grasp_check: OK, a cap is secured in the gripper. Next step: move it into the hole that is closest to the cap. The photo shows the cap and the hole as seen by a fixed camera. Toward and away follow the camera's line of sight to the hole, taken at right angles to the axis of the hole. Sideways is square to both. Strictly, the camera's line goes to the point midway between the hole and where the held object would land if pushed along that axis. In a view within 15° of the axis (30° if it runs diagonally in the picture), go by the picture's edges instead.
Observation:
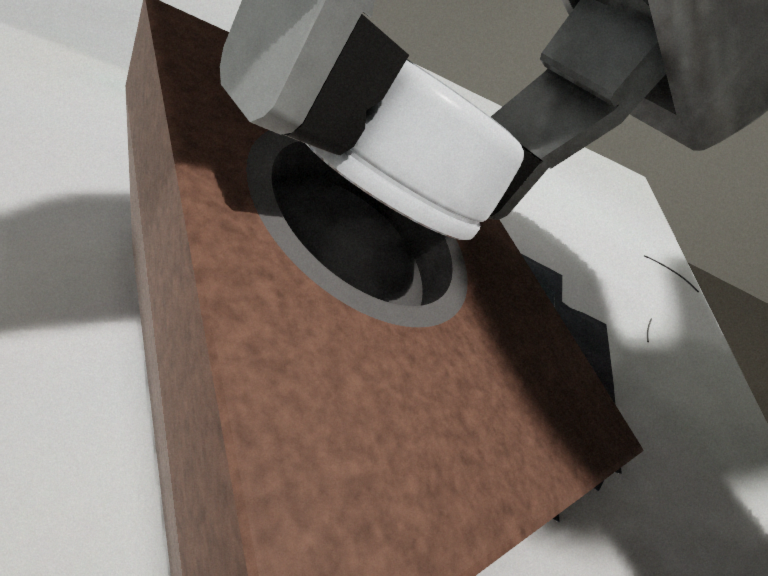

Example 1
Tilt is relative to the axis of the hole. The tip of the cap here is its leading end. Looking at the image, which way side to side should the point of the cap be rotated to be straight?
Left
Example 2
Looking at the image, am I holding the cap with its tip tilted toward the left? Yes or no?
No
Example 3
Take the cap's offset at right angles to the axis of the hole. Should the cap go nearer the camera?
No
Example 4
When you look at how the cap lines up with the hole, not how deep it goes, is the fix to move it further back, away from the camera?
Yes
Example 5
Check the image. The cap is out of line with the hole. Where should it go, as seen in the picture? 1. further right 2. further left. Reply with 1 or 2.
1
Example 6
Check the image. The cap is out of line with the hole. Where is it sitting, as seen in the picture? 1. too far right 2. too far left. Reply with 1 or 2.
2
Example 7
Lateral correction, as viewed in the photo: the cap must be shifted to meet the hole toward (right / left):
Right
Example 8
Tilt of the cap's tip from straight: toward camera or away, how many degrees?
Toward, 16°
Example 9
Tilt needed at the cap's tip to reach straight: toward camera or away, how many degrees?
Away, 16°
